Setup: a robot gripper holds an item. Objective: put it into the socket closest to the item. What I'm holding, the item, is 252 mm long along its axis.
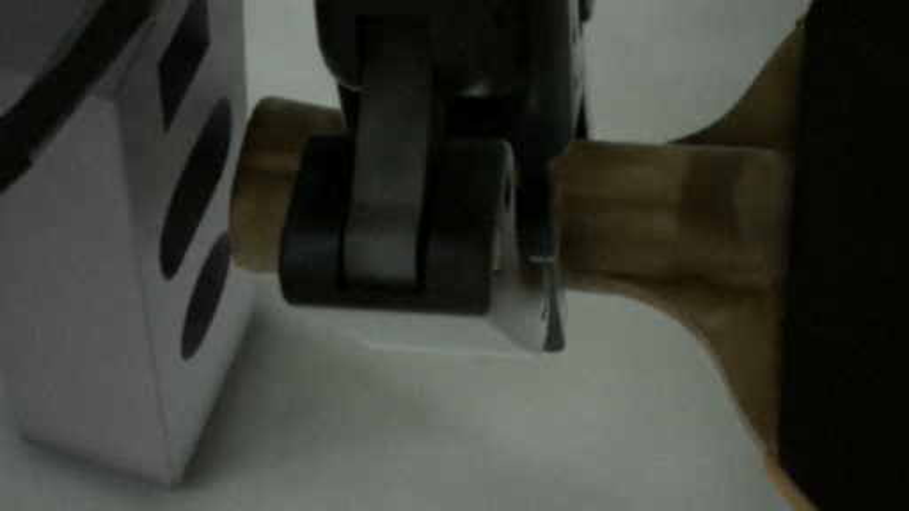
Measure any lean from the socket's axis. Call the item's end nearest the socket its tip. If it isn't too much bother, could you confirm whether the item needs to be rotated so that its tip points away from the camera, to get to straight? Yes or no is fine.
No
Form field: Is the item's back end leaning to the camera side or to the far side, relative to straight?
The back end leans 4° to the camera side.
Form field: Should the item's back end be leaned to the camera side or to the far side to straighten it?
The back end should be leaned 4° to the far side.
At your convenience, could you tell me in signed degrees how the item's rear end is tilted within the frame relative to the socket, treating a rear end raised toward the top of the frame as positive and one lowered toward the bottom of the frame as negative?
+12°
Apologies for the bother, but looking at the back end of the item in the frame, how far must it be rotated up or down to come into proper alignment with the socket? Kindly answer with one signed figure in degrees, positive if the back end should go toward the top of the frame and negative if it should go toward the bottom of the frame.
-12°
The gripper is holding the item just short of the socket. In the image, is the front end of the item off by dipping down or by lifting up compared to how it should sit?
down
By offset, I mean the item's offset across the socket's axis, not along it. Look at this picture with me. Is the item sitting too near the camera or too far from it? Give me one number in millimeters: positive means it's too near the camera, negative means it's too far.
-2 mm
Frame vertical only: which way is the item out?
Toward the top
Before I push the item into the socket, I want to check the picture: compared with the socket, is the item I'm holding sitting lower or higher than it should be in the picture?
higher
